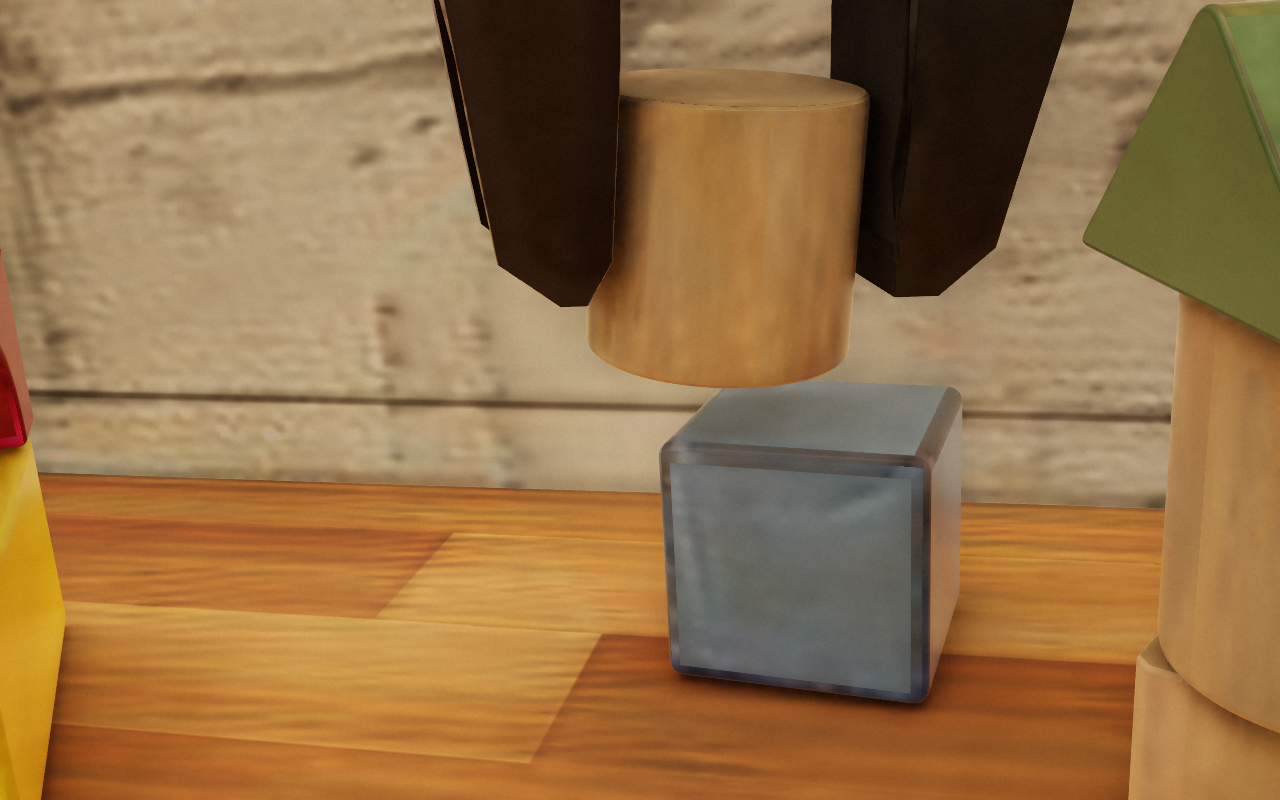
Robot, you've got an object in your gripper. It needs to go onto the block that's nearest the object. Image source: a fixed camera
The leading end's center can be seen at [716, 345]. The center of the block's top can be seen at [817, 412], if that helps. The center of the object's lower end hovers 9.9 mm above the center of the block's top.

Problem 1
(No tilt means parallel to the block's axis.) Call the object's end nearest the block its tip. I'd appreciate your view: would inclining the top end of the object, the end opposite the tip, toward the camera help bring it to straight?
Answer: No
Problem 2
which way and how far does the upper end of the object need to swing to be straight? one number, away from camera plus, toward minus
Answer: +3.4°
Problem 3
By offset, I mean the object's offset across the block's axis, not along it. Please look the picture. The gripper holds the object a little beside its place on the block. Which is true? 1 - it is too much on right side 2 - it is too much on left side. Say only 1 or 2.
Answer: 2
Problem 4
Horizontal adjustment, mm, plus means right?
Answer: 11.3 mm
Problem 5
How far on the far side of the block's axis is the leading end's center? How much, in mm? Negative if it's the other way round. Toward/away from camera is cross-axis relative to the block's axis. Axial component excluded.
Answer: -4.9
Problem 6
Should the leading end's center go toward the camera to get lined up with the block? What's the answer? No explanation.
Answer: No
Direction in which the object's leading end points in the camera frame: [-0.03, 0.93, 0.36]
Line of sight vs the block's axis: 72.2°
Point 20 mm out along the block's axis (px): [814, 244]
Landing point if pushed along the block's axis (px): [719, 428]
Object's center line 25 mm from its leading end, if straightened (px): [707, 119]
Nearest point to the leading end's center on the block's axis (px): [815, 331]
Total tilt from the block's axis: 6.1°
